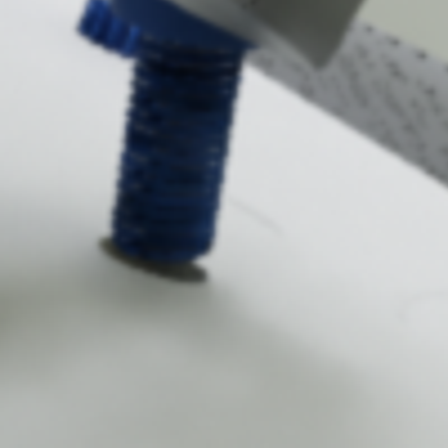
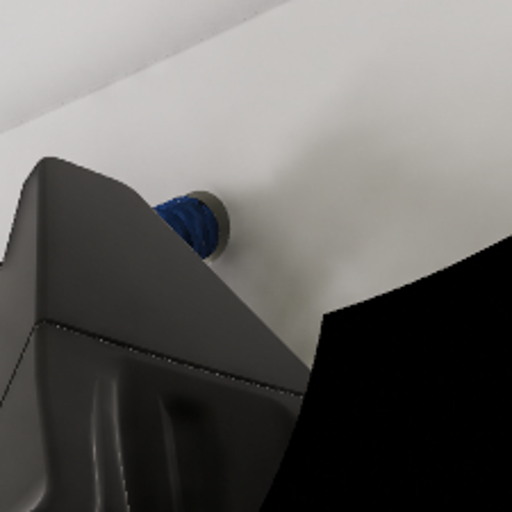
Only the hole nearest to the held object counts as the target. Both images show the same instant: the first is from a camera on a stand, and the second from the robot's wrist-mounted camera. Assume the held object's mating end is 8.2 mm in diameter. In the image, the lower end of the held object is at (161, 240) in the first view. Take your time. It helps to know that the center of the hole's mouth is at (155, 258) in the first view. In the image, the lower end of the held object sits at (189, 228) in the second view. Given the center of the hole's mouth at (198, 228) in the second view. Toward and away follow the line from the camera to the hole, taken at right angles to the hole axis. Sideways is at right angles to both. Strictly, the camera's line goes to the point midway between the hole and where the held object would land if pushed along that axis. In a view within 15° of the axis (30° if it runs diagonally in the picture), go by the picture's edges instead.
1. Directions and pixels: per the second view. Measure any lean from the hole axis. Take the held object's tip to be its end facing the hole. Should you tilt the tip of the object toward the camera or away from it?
toward

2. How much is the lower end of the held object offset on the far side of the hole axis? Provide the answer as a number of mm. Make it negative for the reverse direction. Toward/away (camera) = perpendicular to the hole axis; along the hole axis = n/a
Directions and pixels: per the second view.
0

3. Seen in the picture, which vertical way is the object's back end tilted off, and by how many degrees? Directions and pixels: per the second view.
Down, 14°

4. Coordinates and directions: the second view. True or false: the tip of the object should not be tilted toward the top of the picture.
True

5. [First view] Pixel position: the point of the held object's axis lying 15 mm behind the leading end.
(186, 78)

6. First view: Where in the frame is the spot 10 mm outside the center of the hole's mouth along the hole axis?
(197, 152)

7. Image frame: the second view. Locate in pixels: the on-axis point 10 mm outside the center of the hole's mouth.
(145, 227)

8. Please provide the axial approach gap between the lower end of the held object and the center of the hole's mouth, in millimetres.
2 mm

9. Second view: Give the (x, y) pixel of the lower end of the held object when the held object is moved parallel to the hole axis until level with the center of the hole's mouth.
(197, 228)

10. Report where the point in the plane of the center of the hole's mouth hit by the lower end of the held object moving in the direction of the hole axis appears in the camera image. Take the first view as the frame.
(154, 258)

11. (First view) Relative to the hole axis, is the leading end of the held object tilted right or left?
Right

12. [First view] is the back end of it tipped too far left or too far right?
left
